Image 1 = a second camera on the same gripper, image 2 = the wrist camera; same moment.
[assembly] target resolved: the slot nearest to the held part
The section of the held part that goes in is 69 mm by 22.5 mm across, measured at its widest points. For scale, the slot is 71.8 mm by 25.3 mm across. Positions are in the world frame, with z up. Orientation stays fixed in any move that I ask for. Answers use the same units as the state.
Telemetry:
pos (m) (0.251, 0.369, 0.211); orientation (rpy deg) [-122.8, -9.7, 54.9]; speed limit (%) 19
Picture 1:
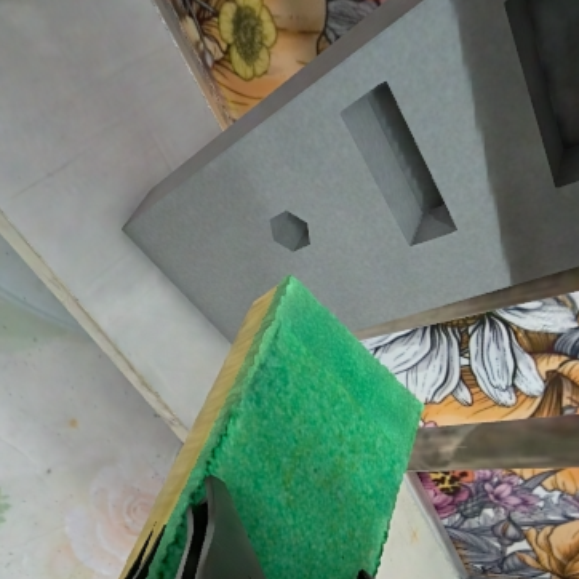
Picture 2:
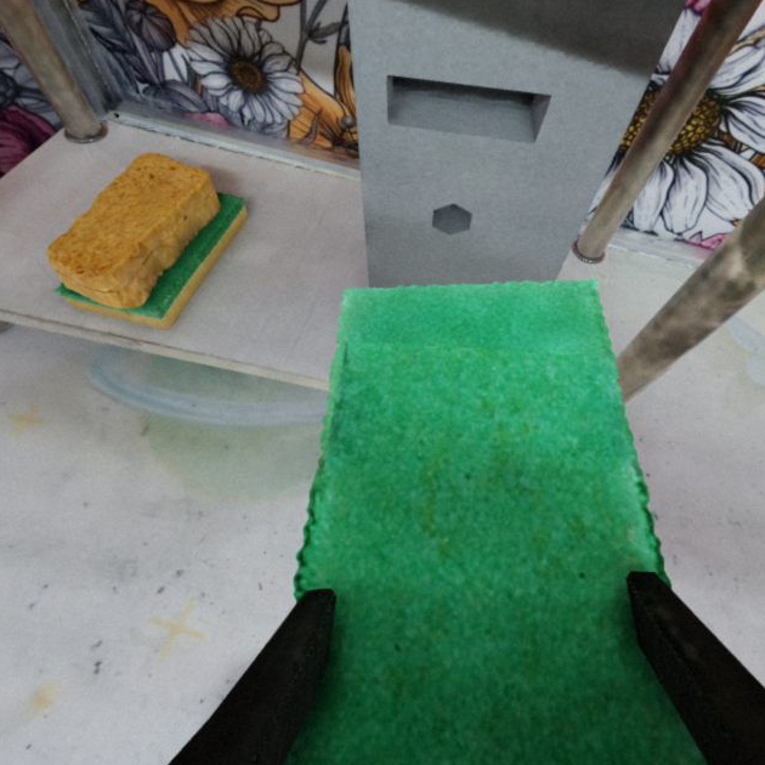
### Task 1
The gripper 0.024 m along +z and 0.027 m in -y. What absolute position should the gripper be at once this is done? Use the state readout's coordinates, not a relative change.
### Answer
(0.251, 0.342, 0.235)
